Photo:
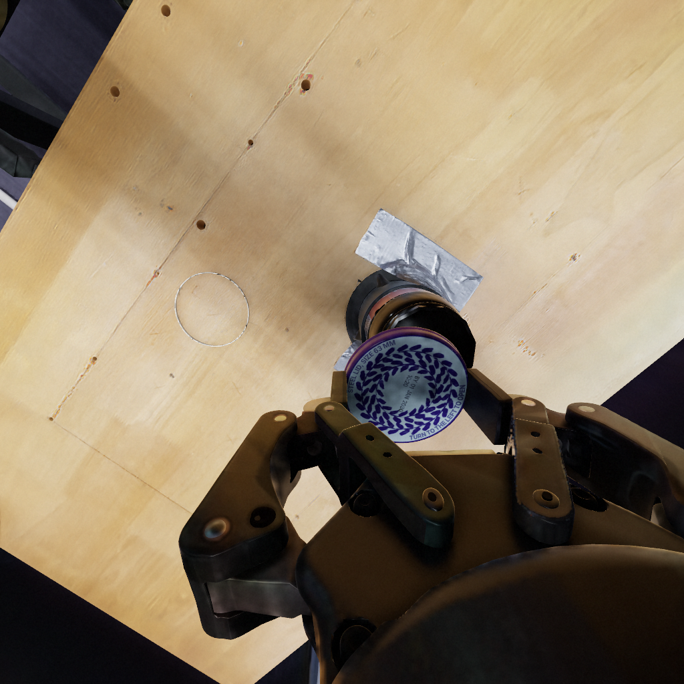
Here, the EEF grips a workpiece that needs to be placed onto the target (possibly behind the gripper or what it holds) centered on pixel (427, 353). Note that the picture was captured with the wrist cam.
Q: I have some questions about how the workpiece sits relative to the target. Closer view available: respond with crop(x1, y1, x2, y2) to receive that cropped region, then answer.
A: crop(270, 270, 510, 510)
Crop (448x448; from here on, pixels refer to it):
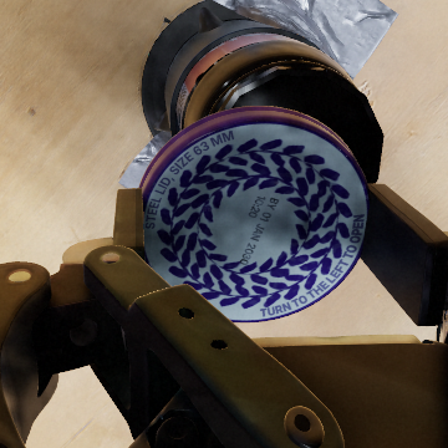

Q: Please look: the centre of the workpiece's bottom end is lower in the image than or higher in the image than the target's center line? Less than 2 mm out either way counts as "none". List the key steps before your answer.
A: Leading end at (248, 214), target at (294, 155)
Gap along the axis ≈ 29.1 mm
Pushed straight on, it lands at (234, 181)
Its miss has a component of 27.1 px toward the bottom of the picture
Scale that way ≈ 2.82 px/mm
Offset = 27.1 / 2.82 = 9.6 mm
=> lower

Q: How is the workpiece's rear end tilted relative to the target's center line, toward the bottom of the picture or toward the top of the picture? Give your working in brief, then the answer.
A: Leading end at (248, 214)
10 mm back along its center line: (256, 232)
If it were straight, that would be at (255, 228)
The difference has a component of 4.1 px toward the bottom of the picture
At about 3.38 px/mm, that's 4.1 / 3.38 = 1.2 mm
Its rear end leans asin(1.2 / 10) = 7° that way, so its leading end points toward the top of the picture
=> down

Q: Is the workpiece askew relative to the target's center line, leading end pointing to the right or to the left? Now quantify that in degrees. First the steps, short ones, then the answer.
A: Leading end at (248, 214)
10 mm back along its center line: (256, 232)
If it were straight, that would be at (255, 228)
The difference has a component of 1.5 px to the right
At about 3.66 px/mm, that's 1.5 / 3.66 = 0.4 mm
Its rear end leans asin(0.4 / 10) = 2° that way, so its leading end points to the left
=> 2° left

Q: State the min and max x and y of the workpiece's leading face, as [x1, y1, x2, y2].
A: [134, 105, 364, 308]

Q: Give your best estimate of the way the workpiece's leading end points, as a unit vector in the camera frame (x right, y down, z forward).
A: [-0.01, -0.36, 0.93]

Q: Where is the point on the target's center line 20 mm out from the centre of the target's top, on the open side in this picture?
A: (310, 173)

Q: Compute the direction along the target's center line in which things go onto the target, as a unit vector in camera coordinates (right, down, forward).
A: [0.03, -0.25, 0.97]

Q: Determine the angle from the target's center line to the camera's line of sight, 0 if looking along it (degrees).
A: 21

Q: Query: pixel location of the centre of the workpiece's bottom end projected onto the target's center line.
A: (319, 183)

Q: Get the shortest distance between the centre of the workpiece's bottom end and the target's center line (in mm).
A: 21.9
